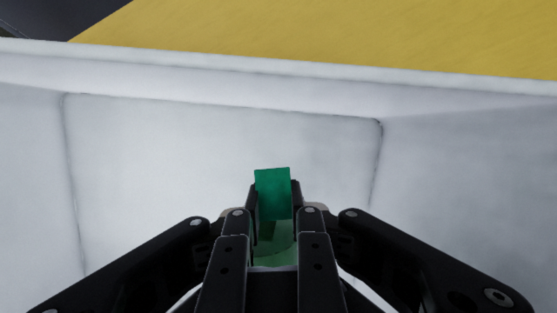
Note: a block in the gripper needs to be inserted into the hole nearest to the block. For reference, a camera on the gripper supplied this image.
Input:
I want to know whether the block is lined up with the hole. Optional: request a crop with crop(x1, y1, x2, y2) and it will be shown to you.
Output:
crop(200, 120, 360, 280)
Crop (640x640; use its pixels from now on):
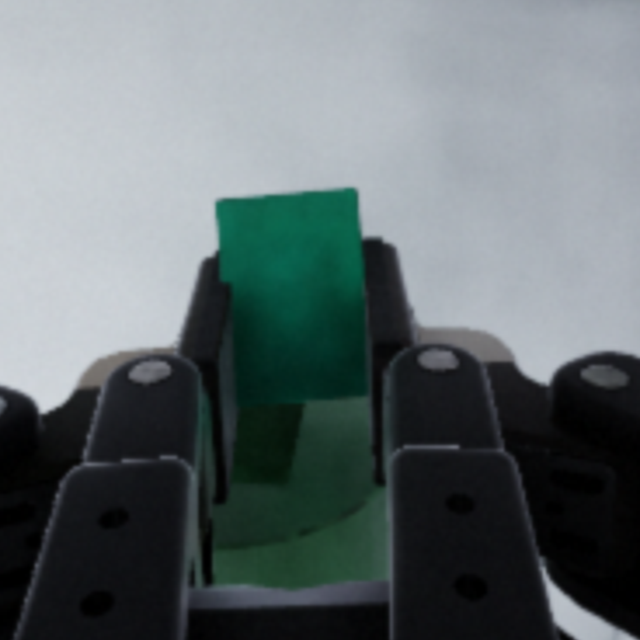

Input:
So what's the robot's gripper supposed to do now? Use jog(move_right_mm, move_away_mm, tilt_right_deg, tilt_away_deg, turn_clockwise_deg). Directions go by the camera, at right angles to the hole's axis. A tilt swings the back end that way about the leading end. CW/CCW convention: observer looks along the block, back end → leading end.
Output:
jog(-13.6, 5.3, 4, -17, 6)

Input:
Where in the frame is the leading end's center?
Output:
(305, 381)

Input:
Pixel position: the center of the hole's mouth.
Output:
(229, 425)

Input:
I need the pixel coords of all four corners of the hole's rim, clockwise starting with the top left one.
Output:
(184, 378), (308, 384), (287, 485), (133, 476)

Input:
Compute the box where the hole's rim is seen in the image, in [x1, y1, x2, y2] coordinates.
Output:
[133, 378, 308, 485]

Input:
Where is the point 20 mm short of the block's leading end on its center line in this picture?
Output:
(295, 266)

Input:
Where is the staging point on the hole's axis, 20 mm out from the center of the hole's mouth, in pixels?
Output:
(227, 323)

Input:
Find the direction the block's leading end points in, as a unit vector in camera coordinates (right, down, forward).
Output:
[0.09, 0.99, -0.07]

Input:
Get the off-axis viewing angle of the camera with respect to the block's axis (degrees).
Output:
78

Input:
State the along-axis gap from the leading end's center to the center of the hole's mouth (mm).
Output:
11.2

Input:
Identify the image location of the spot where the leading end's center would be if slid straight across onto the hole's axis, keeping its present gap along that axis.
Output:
(228, 369)

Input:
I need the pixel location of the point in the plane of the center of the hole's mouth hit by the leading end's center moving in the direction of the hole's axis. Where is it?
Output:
(305, 439)
